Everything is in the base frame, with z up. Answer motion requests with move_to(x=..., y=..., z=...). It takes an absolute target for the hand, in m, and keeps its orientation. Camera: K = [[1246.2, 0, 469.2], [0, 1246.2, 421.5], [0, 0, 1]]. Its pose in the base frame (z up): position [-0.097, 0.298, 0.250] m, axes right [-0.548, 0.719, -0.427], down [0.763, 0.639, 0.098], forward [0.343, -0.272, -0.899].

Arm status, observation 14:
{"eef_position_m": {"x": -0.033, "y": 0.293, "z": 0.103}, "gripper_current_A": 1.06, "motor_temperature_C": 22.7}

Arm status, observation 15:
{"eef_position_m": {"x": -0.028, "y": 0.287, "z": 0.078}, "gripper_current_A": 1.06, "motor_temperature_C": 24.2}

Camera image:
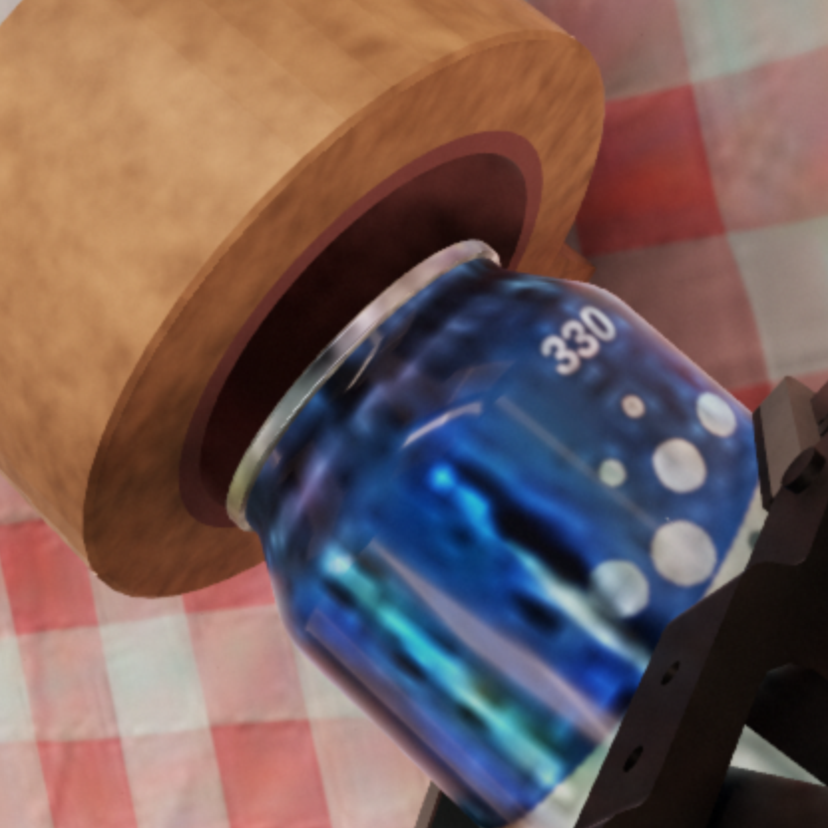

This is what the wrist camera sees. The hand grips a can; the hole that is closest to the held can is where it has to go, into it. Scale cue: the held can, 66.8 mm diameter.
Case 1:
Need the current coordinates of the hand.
{"x": -0.028, "y": 0.287, "z": 0.078}

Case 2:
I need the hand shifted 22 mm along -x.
move_to(x=-0.050, y=0.287, z=0.078)

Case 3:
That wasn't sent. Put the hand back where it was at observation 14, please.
move_to(x=-0.033, y=0.293, z=0.103)
